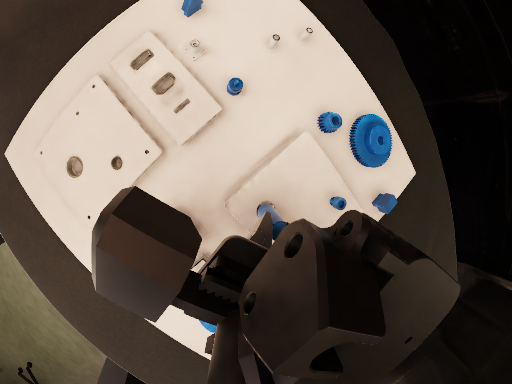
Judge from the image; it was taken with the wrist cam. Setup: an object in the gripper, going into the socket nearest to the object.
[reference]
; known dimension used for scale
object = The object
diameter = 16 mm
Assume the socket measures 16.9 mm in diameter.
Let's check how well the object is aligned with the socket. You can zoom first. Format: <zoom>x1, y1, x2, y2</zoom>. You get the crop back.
<zoom>210, 160, 310, 260</zoom>
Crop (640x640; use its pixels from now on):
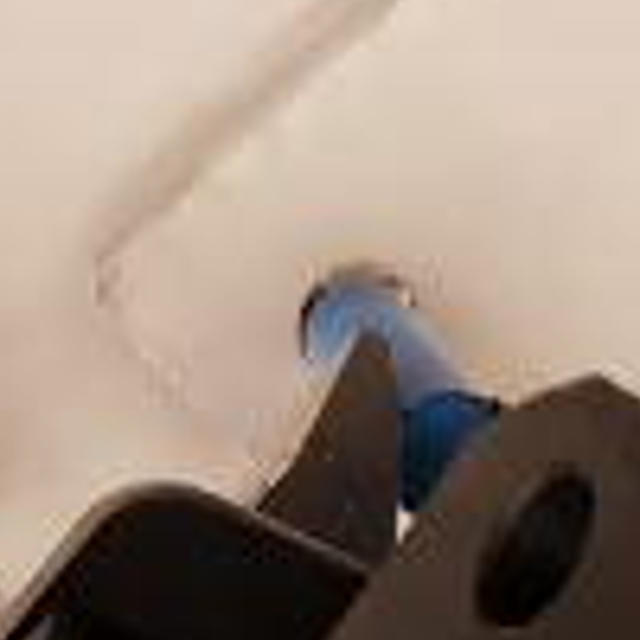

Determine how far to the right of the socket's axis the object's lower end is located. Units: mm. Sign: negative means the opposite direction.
-0.2

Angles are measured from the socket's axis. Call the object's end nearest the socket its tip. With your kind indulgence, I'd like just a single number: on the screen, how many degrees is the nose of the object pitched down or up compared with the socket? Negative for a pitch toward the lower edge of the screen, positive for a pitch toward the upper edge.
+3°

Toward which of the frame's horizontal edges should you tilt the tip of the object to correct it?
Toward the bottom edge

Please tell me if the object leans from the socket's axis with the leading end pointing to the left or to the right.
right

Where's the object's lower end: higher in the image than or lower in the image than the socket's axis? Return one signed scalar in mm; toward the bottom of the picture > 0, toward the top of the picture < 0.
+0.6

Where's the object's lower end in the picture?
(358, 332)

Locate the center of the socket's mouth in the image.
(356, 326)

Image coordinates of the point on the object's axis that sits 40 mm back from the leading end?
(427, 431)

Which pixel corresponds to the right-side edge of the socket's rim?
(414, 322)

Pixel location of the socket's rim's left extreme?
(298, 329)

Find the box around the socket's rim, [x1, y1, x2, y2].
[299, 268, 413, 382]

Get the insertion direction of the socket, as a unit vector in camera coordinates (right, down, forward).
[-0.21, -0.15, 0.97]

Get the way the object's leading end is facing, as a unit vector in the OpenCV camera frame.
[-0.16, -0.21, 0.96]

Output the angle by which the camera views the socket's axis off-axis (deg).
20°

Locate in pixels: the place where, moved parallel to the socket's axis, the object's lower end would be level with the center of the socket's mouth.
(355, 330)

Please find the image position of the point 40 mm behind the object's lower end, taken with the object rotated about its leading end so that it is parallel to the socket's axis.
(442, 412)

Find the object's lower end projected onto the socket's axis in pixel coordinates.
(359, 328)

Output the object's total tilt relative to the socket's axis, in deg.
4°
